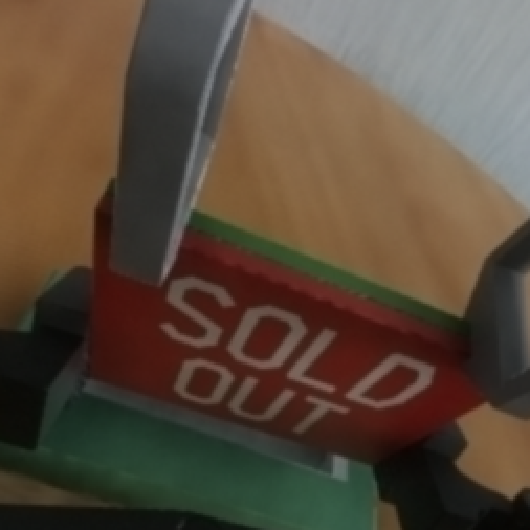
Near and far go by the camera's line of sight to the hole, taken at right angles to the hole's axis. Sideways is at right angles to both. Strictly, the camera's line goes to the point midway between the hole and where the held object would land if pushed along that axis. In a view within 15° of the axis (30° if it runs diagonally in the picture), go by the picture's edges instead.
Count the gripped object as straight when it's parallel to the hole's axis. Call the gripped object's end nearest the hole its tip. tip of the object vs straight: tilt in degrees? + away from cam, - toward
+9°
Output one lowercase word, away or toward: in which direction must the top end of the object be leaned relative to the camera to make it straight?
away
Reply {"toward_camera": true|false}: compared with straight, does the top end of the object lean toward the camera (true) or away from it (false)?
{"toward_camera": true}
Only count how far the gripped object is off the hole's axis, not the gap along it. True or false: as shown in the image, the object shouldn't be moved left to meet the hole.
False
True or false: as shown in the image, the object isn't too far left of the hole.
True
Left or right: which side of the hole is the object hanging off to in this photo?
right
